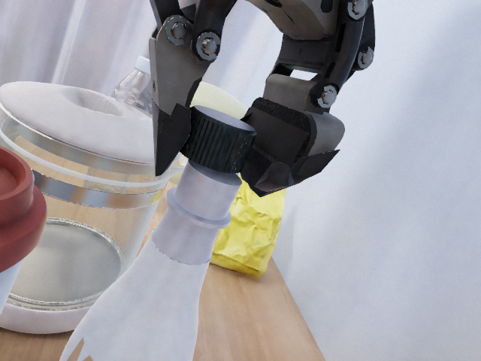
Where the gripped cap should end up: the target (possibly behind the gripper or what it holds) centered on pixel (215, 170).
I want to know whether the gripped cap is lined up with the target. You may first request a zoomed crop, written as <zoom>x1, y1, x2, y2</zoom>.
<zoom>140, 80, 280, 220</zoom>
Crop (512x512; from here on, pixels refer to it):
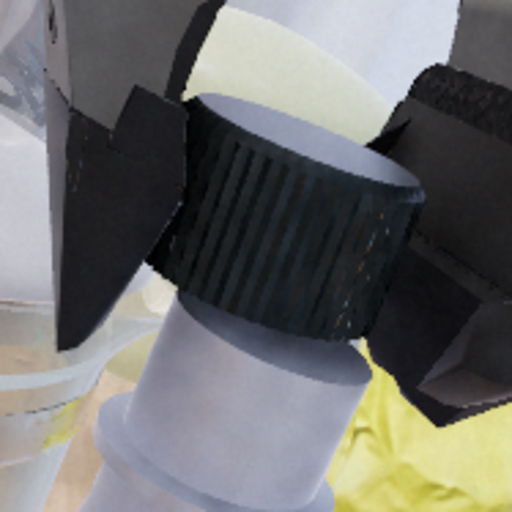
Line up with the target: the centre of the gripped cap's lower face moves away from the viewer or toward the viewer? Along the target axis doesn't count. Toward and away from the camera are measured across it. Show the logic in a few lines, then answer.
Leading end at x=255, y=284, target at x=276, y=331
Gap along the axis ≈ 2.8 mm
Pushed straight on, it lands at x=246, y=304
Its miss has a component of 12.6 px away from the viewer
Scale that way ≈ 2.21 px/mm
Offset = 12.6 / 2.21 = 5.7 mm
Answer: Toward
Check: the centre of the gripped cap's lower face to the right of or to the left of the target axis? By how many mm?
4.7 mm left
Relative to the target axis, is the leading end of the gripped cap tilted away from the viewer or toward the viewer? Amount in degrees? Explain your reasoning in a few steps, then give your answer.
If it were straight, the gripped cap would be seen about 75° from end-on
It's seen about 74° from end-on
Its tail end leans 75 - 74 = 1° toward the viewer, so its leading end points away from the viewer
Answer: 1 degree away
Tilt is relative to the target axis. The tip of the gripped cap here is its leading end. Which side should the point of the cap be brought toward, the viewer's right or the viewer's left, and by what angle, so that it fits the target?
The viewer's left, 3°
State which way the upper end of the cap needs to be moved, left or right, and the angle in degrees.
Right, 3 degrees
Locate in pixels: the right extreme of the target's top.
x=373, y=375
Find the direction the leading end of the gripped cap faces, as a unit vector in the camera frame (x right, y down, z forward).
[-0.37, 0.88, 0.30]
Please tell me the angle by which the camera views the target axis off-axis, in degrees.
74
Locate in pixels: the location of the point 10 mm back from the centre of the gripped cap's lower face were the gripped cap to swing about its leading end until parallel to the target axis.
x=287, y=212
